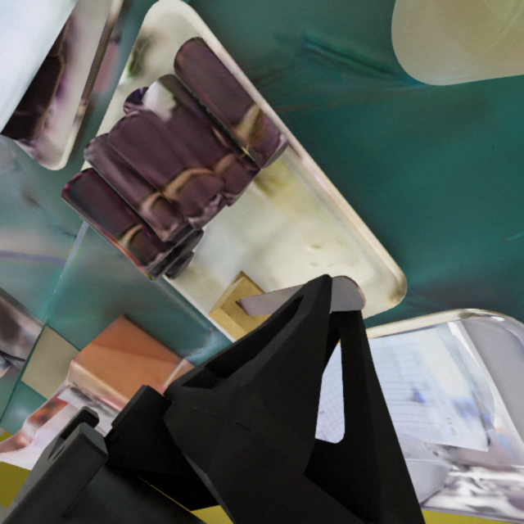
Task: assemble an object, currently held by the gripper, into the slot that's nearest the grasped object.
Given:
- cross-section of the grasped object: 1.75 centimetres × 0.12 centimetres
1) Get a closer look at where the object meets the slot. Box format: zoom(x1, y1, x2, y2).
zoom(200, 230, 300, 330)
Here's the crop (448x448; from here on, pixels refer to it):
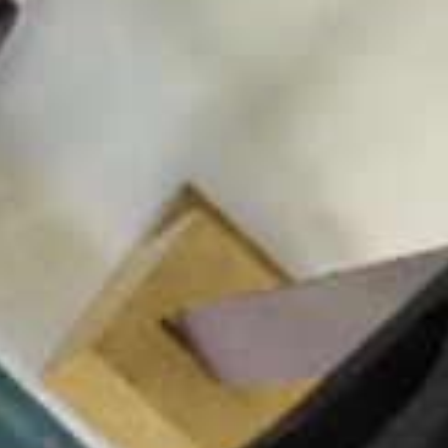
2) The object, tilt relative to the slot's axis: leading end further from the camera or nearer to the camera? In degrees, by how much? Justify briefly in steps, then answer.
Leading end at [189, 348]
50 mm back along its center line: [289, 334]
If it were straight, that would be at [319, 286]
The difference has a component of 43.4 px nearer to the camera
At about 4.84 px/mm, that's 43.4 / 4.84 = 9.0 mm
Its tail end leans asin(9.0 / 50) = 10° that way, so its leading end points further from the camera
Answer: Further, 10 degrees
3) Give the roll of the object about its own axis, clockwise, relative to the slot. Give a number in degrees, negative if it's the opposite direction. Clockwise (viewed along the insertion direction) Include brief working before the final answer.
Across its leading end, its midline runs from [175, 323] to [204, 372]
Matched to the slot, that would run from [169, 329] to [210, 367]
So it's rolled about 17° clockwise
Answer: 17
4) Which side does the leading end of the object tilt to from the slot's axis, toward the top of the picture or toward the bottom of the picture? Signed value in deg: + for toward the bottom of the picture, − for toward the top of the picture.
-6
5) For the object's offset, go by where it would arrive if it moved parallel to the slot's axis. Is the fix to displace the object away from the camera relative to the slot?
Yes
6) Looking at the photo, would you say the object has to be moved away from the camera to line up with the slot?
Yes
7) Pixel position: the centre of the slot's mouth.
[193, 350]
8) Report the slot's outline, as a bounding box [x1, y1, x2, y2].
[157, 316, 227, 383]
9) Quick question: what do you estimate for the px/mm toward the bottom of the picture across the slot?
4.7
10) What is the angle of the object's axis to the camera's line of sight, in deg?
20 degrees
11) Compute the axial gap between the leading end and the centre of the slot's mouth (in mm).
8.3 mm
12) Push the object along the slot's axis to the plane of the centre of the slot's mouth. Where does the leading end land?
[172, 356]
